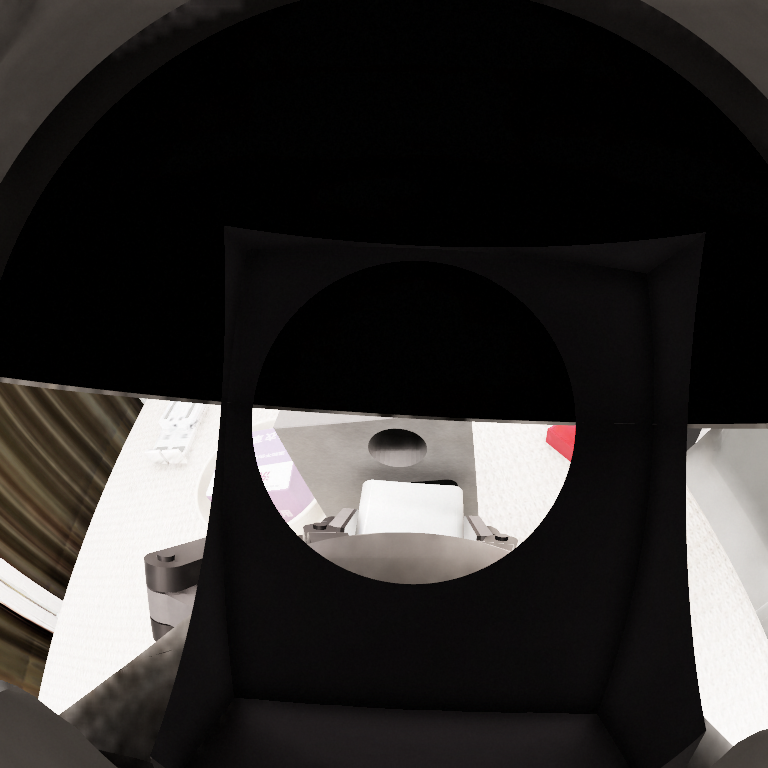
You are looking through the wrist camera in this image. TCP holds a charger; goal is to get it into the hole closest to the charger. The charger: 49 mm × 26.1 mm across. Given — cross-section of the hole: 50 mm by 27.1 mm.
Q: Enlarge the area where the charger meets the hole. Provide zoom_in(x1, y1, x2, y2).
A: zoom_in(310, 380, 530, 600)
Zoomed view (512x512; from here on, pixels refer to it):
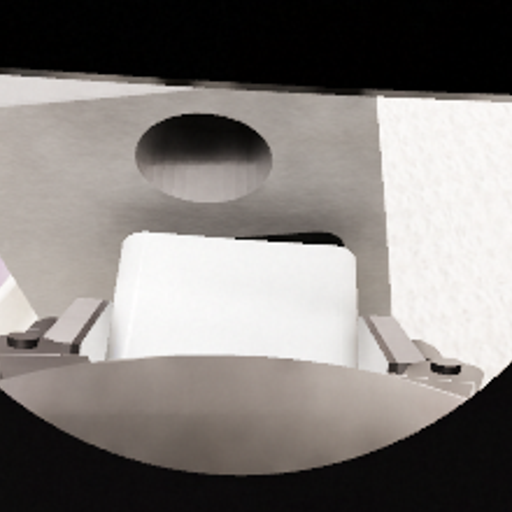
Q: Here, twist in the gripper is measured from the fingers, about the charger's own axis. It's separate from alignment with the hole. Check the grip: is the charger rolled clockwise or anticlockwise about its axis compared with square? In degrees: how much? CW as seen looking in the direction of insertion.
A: clockwise, 1°
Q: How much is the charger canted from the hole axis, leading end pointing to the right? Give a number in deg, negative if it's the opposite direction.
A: 1
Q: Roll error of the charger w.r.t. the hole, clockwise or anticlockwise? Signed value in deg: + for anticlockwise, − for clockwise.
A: -13
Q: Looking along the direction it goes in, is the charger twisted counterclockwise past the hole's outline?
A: No.
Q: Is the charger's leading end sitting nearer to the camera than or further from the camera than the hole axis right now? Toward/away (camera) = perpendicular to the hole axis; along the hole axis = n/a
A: nearer
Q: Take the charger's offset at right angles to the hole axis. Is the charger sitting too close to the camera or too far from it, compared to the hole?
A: Too close
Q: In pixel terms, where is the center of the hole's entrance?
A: (236, 272)
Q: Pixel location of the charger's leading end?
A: (237, 271)
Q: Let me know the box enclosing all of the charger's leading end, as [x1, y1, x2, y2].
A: [122, 228, 359, 308]
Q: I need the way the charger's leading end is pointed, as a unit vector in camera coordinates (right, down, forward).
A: [0.10, -0.66, 0.75]
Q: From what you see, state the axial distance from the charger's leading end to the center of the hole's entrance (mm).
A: 6 mm
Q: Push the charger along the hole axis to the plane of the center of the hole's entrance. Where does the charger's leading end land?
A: (238, 248)
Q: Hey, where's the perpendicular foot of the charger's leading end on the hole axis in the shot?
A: (235, 295)
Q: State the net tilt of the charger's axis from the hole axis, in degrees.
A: 1°
